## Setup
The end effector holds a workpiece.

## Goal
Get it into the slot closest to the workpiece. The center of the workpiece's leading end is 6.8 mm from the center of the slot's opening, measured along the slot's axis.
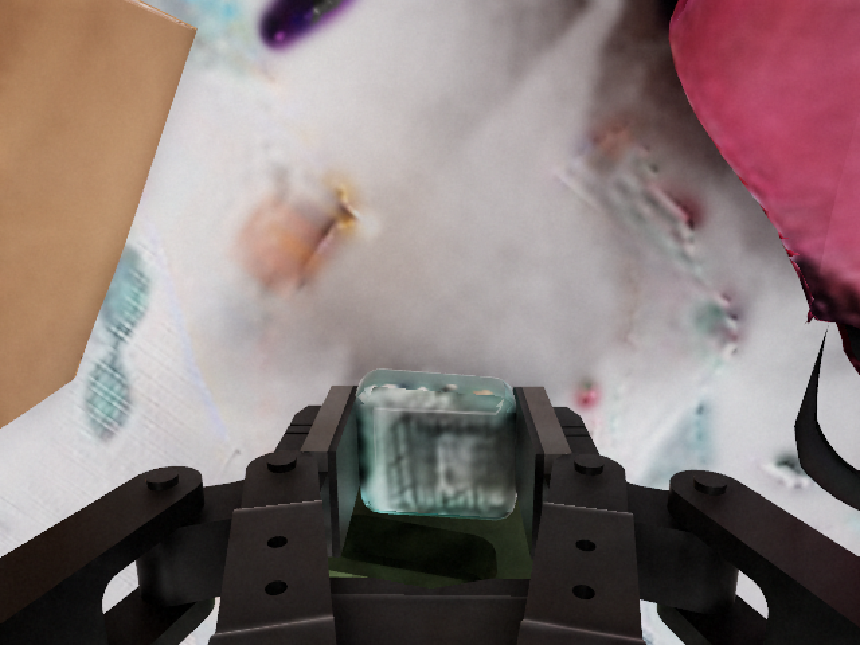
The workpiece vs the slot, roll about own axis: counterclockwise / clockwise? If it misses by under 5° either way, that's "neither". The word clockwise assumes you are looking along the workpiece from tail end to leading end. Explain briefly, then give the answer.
Across its leading end, its midline runs from x=367, y=500 to x=506, y=509
Matched to the slot, that would run from x=368, y=500 to x=506, y=510
So it's rolled about 1° counterclockwise
=> neither
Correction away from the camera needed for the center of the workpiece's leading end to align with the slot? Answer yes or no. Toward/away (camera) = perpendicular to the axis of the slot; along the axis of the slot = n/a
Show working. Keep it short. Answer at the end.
Leading end at x=437, y=505, slot at x=415, y=546
Gap along the axis ≈ 6.8 mm
Pushed straight in, it lands at x=432, y=530
Its miss has a component of 19.5 px away from the camera
Scale that way ≈ 2.45 px/mm
Offset = 19.5 / 2.45 = 8.0 mm
=> No
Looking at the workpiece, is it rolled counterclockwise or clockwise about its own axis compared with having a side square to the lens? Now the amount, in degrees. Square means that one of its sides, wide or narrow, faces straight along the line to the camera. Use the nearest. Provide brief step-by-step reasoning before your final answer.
Across its leading end, its midline runs from x=367, y=500 to x=506, y=509
Square to the camera, that would run from x=368, y=500 to x=506, y=510
So it's rolled about 1° counterclockwise
=> Counterclockwise, 1°
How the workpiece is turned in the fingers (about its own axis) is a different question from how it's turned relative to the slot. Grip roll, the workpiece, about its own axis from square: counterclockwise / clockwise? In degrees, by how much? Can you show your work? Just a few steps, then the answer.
Across its leading end, its midline runs from x=367, y=500 to x=506, y=509
Square in the fingers, that would run from x=367, y=501 to x=506, y=509
So it's rolled about 0°
=> 0°
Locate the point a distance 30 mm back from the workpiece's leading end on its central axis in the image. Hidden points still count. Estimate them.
x=445, y=386
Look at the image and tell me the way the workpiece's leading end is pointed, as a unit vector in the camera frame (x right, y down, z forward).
[-0.06, 0.96, 0.26]
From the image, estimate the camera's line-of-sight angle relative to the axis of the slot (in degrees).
56°
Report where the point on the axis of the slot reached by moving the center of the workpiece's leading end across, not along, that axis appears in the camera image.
x=420, y=520
